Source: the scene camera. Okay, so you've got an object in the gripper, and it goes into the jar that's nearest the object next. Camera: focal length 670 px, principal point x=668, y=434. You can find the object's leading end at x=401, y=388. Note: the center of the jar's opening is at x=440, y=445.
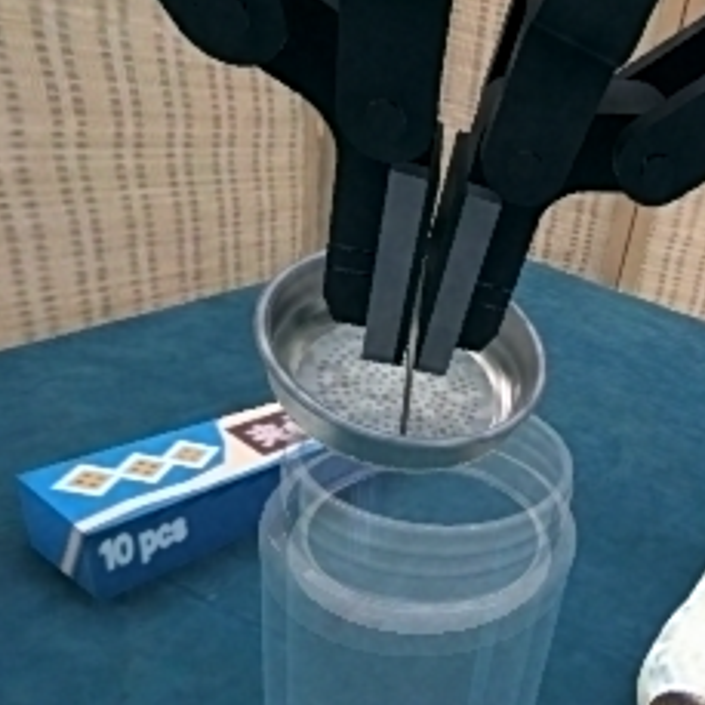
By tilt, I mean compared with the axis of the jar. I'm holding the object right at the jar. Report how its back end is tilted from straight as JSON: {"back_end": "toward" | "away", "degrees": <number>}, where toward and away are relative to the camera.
{"back_end": "toward", "degrees": 19.5}
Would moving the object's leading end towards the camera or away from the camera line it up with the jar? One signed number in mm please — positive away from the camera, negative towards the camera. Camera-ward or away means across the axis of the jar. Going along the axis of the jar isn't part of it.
0
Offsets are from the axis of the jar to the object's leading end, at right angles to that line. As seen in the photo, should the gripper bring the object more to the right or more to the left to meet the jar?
It should bring it more to the right.
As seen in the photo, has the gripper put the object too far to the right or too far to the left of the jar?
It has put it too far to the left.
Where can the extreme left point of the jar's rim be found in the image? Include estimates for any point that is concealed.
x=300, y=432
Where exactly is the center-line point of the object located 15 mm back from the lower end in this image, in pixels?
x=415, y=336
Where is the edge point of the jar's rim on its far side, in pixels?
x=443, y=387
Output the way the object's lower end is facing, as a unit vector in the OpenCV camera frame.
[-0.44, 0.61, 0.66]
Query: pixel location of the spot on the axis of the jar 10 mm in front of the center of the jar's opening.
x=445, y=404
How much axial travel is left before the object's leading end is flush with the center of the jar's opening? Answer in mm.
13 mm
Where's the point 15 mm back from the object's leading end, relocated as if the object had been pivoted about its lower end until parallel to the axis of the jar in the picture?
x=407, y=320
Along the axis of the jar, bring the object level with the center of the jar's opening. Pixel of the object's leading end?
x=396, y=441
